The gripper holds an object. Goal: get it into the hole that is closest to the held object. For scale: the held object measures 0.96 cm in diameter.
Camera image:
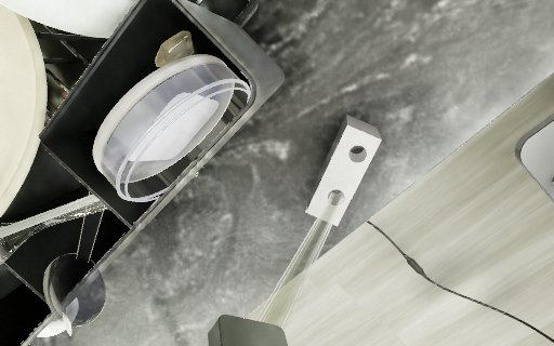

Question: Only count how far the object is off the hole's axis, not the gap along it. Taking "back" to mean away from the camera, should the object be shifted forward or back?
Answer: back
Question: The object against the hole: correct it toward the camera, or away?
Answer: away
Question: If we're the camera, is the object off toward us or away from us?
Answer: toward us
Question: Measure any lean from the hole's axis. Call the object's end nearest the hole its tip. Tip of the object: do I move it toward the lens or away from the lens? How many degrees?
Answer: Toward the lens, 4.1°
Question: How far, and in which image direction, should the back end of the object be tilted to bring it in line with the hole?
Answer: 7.4° to the right
